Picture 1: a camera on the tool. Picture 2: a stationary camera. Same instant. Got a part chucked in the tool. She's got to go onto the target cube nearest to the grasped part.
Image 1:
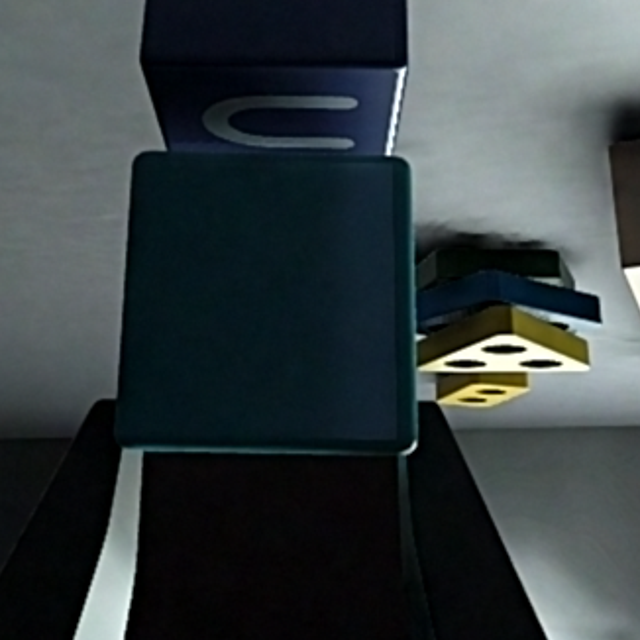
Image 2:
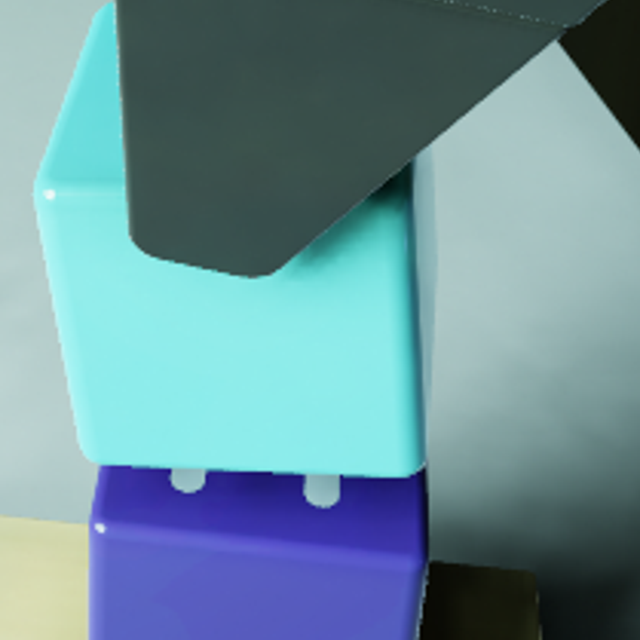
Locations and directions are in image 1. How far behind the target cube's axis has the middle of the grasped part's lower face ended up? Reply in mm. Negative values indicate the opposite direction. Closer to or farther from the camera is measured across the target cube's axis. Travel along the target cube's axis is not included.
0.4
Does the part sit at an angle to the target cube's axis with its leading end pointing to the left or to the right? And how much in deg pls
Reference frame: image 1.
1 degree left
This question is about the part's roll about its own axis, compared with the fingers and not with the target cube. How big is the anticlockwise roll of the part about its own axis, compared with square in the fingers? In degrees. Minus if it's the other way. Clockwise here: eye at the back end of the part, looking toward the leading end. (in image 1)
-3
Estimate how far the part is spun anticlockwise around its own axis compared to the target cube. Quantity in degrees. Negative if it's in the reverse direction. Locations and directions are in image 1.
-3
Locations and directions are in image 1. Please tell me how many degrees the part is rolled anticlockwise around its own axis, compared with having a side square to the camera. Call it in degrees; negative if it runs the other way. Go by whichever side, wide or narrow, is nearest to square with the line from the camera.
0
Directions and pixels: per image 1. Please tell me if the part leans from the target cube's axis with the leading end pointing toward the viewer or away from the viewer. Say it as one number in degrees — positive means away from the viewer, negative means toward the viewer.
-8
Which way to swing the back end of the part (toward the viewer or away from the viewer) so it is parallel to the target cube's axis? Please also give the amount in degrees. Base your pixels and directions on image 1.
8 degrees toward
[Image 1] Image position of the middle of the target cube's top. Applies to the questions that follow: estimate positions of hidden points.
(276, 120)
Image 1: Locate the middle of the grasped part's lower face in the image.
(270, 181)
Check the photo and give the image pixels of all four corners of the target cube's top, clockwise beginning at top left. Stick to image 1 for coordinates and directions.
(134, 61), (411, 66), (393, 169), (167, 164)
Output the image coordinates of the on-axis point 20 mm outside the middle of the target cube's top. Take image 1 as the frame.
(269, 287)
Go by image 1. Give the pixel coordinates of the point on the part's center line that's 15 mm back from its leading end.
(268, 313)
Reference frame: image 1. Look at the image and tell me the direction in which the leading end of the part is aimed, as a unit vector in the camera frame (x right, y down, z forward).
[0.02, -0.95, 0.32]
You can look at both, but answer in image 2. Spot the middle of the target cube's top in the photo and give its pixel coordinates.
(267, 424)
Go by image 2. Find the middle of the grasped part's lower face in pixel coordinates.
(267, 359)
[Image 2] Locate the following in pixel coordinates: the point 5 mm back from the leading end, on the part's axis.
(263, 316)
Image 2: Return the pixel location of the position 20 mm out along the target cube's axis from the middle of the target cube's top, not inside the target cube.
(280, 251)
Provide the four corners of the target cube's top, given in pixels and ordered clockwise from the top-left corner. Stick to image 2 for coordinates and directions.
(128, 305), (427, 334), (432, 566), (84, 527)
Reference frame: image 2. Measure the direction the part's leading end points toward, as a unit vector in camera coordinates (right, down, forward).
[0.13, 0.85, 0.51]
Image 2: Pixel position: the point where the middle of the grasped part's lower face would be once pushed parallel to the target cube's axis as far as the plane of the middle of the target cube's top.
(263, 421)
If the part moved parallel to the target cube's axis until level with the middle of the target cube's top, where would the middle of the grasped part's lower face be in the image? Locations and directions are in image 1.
(273, 121)
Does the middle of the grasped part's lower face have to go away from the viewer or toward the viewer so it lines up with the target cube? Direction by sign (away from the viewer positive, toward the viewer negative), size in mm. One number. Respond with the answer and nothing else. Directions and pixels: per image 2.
-0.4
